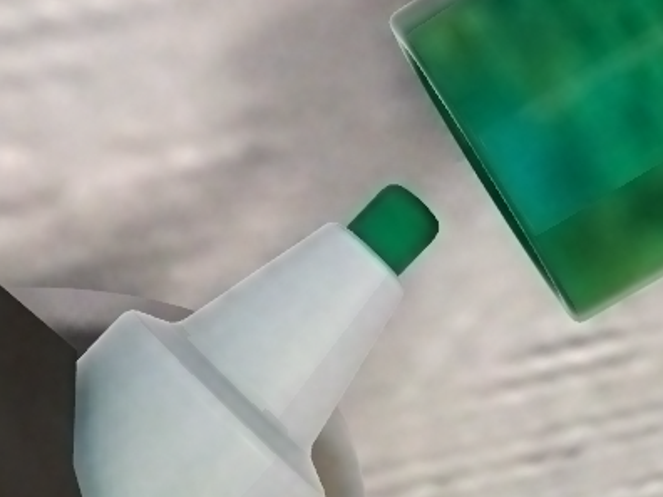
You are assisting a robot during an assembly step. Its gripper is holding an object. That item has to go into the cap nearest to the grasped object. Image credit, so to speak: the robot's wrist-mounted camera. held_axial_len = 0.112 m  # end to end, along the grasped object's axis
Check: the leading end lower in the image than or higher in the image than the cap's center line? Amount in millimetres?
higher, 0.3 mm
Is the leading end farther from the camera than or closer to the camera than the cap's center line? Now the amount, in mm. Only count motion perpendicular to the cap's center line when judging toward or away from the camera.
Unclear from this view: somewhere between 3.0 mm closer and 7.0 mm farther. A closer look or another angle would help.
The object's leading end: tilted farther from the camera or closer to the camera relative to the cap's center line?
farther
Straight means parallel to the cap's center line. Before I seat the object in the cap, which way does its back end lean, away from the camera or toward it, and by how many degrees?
Toward the camera, by 9.4 degrees.
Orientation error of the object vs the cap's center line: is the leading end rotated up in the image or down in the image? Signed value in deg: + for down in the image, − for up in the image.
-14.9
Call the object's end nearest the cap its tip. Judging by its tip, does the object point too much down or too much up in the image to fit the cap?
up
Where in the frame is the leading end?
(419, 202)
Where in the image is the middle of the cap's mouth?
(480, 172)
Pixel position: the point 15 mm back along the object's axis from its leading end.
(209, 421)
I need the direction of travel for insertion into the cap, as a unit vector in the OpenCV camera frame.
[0.84, -0.52, -0.15]
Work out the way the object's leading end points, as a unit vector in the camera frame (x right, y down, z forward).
[0.69, -0.72, 0.02]
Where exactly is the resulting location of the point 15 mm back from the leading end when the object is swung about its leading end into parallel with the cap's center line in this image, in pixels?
(165, 356)
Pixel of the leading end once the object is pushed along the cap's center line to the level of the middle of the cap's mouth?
(476, 168)
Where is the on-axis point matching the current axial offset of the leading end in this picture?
(421, 208)
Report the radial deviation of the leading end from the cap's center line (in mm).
2.5 mm
